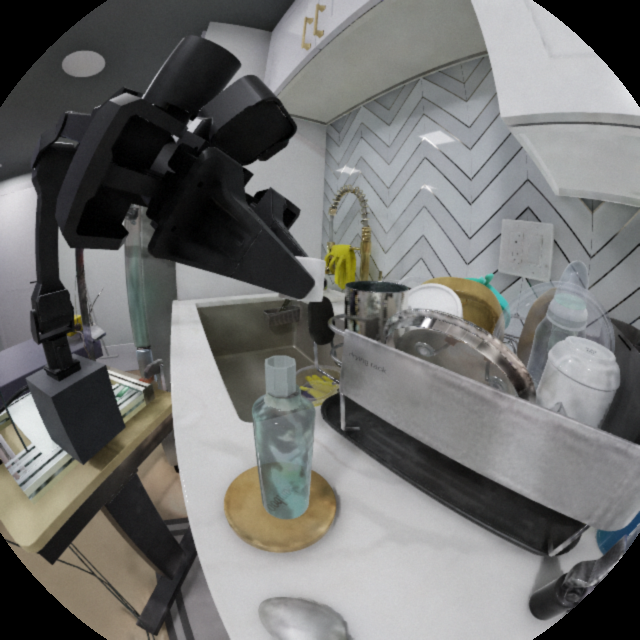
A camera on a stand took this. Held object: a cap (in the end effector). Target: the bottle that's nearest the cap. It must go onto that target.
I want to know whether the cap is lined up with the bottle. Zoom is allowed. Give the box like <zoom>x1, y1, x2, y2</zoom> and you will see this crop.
<zoom>200, 210, 380, 390</zoom>
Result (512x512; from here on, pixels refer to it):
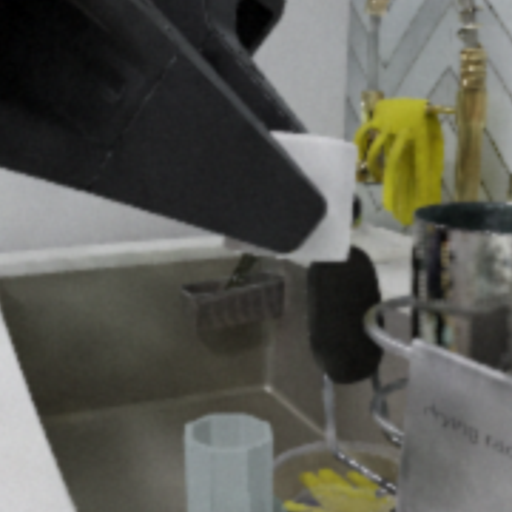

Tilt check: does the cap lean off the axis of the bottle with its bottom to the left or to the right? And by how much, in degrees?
Left, 4 degrees

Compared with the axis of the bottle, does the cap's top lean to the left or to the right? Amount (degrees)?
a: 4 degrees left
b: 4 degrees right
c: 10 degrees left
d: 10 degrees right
b

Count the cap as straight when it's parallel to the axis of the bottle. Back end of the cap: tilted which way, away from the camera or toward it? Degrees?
Away from the camera, 8°

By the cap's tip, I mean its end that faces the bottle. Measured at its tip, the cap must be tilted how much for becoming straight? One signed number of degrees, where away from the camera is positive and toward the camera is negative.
+8°

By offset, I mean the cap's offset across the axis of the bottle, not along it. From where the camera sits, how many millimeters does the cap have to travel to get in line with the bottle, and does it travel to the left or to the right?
10.4 mm, to the left

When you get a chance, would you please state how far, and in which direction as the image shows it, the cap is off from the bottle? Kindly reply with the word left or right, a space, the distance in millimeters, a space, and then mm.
right 10.4 mm
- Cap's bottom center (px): [285, 253]
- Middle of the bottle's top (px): [228, 431]
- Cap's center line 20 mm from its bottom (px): [296, 144]
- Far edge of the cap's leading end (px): [282, 249]
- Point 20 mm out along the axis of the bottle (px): [227, 333]
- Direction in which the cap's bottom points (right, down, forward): [-0.11, 0.98, 0.14]
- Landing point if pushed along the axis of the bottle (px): [281, 425]
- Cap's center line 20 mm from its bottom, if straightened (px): [288, 144]
